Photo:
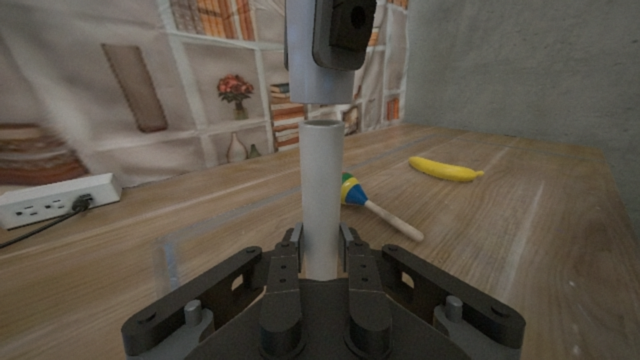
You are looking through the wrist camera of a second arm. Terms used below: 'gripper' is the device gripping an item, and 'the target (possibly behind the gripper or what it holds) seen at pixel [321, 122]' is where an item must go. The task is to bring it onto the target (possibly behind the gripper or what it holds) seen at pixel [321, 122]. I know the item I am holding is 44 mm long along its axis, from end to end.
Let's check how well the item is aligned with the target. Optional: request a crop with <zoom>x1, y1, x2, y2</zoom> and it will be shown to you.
<zoom>270, 50, 370, 150</zoom>
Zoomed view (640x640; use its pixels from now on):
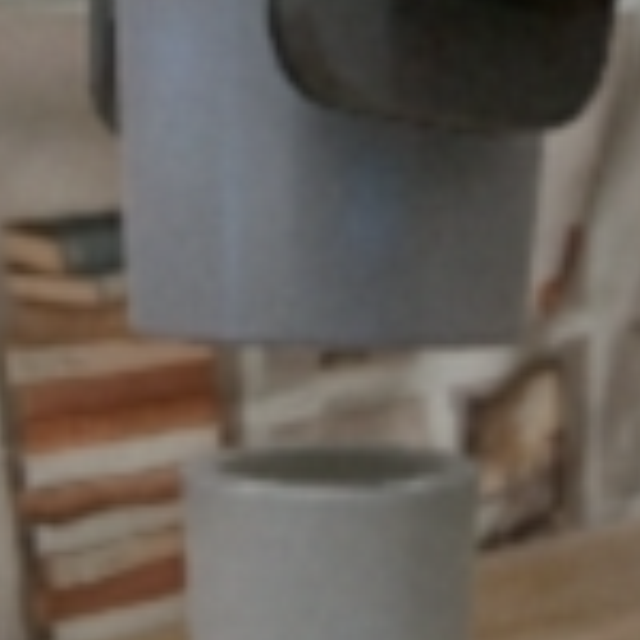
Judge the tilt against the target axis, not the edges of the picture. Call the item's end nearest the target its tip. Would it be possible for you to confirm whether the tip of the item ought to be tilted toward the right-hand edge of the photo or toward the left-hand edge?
It ought to be tilted toward the right-hand edge.
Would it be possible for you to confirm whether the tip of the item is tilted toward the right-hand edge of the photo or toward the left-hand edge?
It is tilted toward the left-hand edge.
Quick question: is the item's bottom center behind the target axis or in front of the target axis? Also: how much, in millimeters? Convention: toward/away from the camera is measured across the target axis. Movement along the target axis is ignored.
Can't tell exactly from this view: probably between 4.0 mm in front and 11.0 mm behind. A closer look or another angle would help.
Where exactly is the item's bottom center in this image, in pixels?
(327, 335)
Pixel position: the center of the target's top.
(330, 462)
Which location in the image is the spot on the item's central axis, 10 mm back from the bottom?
(330, 205)
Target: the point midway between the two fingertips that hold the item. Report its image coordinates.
(311, 45)
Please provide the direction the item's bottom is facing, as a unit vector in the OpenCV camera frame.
[-0.02, 0.90, 0.43]
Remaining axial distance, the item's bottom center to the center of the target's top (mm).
10.6 mm
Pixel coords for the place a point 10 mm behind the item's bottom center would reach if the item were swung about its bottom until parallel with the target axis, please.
(327, 205)
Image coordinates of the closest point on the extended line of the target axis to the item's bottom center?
(329, 335)
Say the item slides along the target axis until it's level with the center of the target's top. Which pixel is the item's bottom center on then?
(328, 462)
